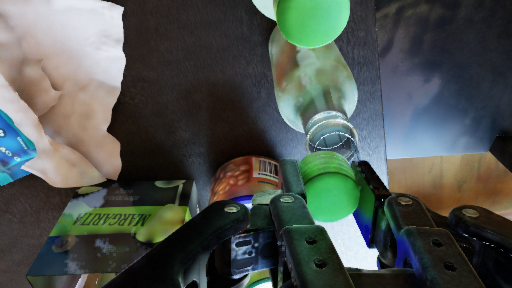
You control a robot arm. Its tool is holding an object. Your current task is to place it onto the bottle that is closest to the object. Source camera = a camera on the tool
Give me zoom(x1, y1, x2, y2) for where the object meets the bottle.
zoom(230, 100, 390, 260)
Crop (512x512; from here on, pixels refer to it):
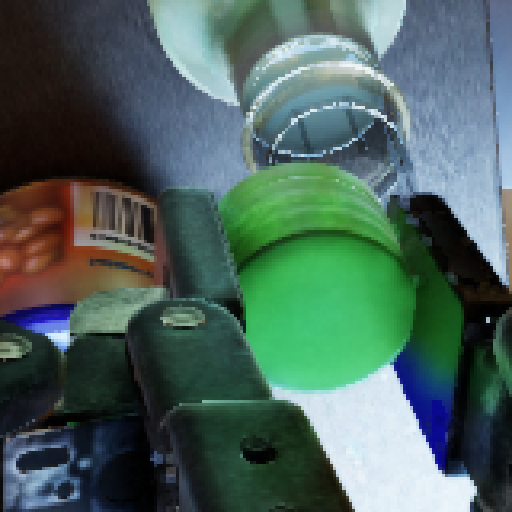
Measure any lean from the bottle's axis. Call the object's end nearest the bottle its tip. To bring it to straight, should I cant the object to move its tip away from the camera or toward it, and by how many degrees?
Tip toward the camera, 7.1°
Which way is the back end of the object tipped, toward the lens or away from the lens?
Toward the lens
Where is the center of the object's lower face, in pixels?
[295, 242]
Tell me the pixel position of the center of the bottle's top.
[350, 207]
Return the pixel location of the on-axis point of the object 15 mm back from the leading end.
[313, 304]
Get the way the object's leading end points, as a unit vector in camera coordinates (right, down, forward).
[0.00, -0.45, 0.89]
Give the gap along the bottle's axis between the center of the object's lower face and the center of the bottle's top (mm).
4 mm
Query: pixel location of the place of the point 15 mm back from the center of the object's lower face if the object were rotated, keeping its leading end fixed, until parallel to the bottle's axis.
[314, 316]
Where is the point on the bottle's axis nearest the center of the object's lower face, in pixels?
[356, 227]
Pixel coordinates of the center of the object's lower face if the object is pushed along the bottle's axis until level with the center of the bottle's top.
[290, 222]
